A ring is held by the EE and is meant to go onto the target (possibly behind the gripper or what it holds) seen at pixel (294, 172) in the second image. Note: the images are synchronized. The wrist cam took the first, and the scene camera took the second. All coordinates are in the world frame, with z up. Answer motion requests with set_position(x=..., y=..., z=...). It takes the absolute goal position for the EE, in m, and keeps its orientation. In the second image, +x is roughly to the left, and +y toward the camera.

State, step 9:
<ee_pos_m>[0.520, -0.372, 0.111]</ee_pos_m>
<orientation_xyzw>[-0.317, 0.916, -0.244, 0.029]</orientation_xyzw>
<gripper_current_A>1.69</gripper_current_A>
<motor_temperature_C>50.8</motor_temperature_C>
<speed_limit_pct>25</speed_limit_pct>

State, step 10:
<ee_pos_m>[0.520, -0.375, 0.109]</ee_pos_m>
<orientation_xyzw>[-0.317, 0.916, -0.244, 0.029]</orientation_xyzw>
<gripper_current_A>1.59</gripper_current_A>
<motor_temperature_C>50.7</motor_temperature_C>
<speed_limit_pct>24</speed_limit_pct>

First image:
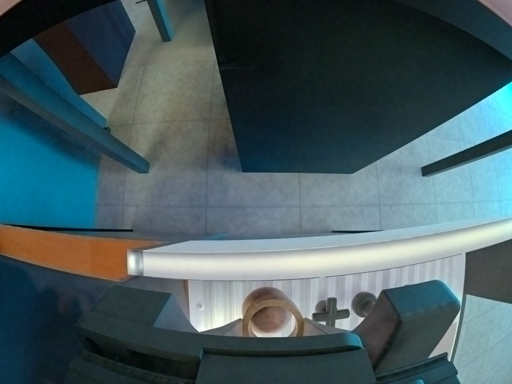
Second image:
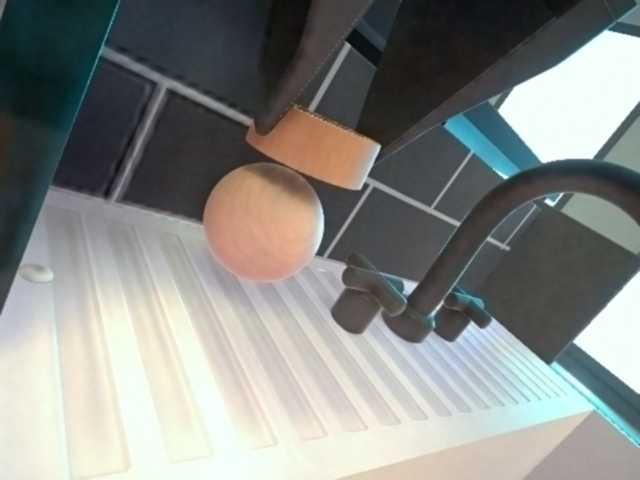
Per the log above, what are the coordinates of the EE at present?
[0.520, -0.375, 0.109]
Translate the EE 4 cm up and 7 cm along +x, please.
set_position(x=0.590, y=-0.375, z=0.149)
